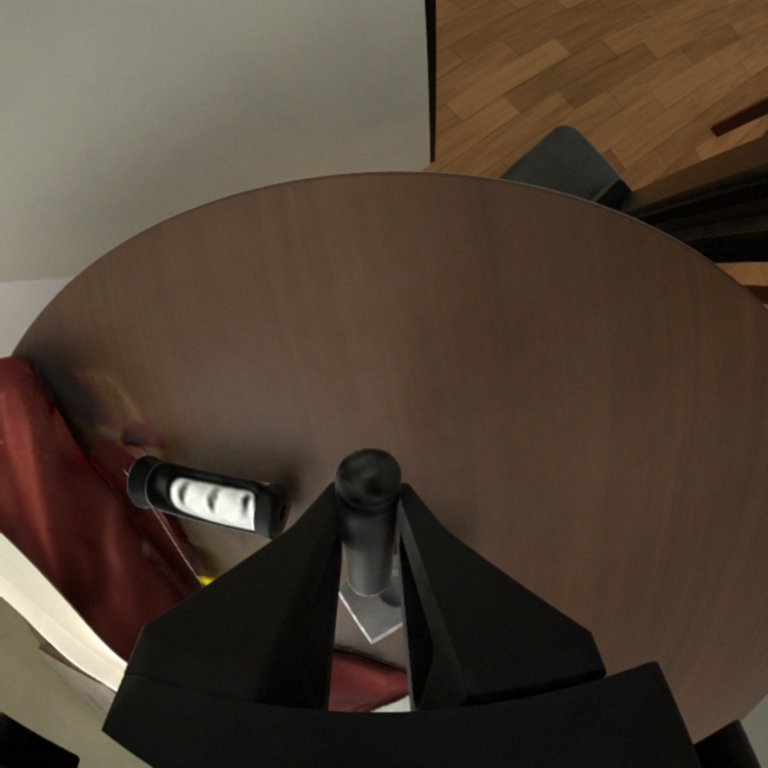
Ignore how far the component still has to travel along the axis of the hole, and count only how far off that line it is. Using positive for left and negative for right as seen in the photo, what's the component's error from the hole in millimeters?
+11.9 mm

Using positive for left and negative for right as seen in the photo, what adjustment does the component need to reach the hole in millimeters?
-11.9 mm

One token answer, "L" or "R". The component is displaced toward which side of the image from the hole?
L

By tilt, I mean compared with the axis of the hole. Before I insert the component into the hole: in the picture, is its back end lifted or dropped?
Lifted

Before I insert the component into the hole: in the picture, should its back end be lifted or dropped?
Dropped

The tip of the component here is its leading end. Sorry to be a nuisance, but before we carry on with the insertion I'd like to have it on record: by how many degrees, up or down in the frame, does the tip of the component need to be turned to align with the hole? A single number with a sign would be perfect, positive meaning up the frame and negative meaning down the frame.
+15.0°

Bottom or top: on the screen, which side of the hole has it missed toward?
bottom
